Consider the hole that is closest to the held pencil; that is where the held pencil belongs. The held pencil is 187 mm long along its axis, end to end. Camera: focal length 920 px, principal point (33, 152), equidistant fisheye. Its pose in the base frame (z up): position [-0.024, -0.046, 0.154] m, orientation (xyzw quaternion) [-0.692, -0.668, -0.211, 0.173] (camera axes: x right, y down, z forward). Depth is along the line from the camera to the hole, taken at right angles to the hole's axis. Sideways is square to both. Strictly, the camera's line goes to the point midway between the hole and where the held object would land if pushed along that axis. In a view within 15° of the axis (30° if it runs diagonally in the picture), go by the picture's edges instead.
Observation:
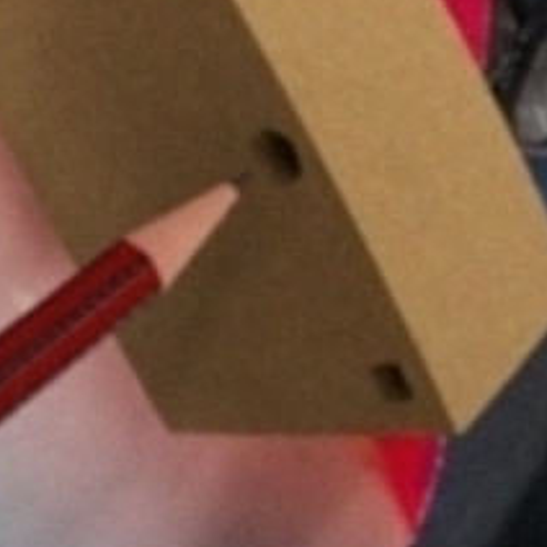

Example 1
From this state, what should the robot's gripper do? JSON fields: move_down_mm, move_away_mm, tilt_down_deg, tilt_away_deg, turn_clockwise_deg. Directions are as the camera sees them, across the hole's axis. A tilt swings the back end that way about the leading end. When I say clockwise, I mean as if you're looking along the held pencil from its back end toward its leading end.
{"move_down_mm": 0.1, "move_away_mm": 2.2, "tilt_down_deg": -5, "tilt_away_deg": 0, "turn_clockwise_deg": 0}
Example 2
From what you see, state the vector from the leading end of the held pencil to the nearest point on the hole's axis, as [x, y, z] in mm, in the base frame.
[1.0, 0.4, -2.0]
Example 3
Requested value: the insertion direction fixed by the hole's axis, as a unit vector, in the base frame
[-0.38, 0.92, 0.00]
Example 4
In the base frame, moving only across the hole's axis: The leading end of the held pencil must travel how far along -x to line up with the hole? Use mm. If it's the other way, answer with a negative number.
-1.0
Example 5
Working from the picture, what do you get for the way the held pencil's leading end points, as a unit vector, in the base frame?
[-0.46, 0.89, -0.03]
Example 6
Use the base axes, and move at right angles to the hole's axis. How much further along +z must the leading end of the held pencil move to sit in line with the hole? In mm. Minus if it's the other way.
-2.0
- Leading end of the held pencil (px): (252, 171)
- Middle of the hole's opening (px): (275, 157)
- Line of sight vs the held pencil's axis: 52°
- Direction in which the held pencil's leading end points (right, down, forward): [0.73, -0.50, 0.46]
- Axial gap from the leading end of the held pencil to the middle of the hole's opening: 5.7 mm
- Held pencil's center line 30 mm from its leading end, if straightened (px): (42, 309)
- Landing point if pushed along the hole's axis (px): (285, 149)
